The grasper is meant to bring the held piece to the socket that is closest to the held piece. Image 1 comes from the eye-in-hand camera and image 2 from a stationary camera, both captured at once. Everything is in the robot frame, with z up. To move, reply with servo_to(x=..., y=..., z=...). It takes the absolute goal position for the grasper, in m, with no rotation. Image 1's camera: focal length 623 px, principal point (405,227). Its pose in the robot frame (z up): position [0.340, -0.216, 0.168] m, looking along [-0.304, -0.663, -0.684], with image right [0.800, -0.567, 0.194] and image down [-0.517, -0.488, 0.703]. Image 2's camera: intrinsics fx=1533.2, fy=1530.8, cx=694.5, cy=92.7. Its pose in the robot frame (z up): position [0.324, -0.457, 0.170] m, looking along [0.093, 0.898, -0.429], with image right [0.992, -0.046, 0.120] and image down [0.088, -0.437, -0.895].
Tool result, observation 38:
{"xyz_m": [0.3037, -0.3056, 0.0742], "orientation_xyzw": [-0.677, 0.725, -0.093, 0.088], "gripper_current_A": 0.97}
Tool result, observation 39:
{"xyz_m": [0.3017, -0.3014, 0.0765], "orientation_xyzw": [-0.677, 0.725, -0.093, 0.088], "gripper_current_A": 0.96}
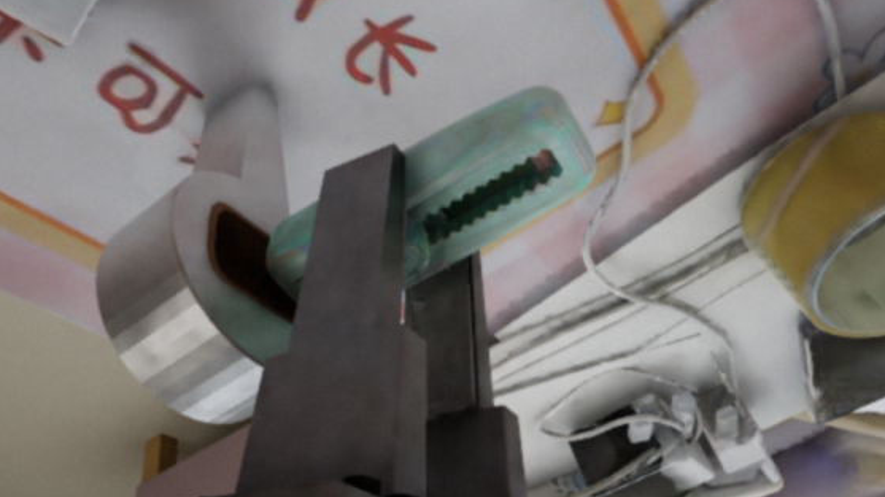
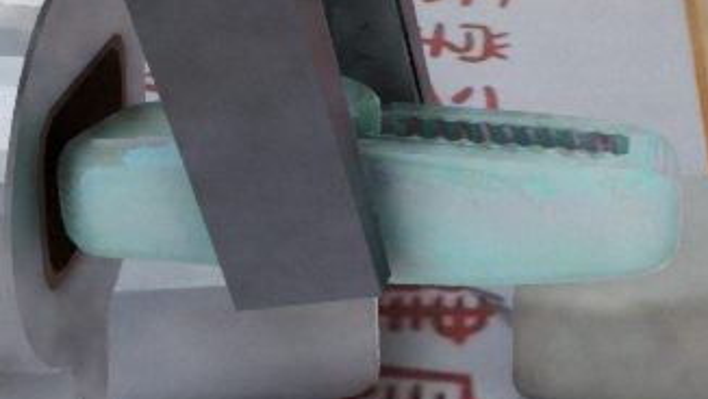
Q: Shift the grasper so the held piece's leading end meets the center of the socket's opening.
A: servo_to(x=0.3008, y=-0.2955, z=0.0754)
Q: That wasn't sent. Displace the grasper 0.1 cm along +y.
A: servo_to(x=0.3017, y=-0.3004, z=0.0765)
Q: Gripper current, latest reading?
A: 0.96 A
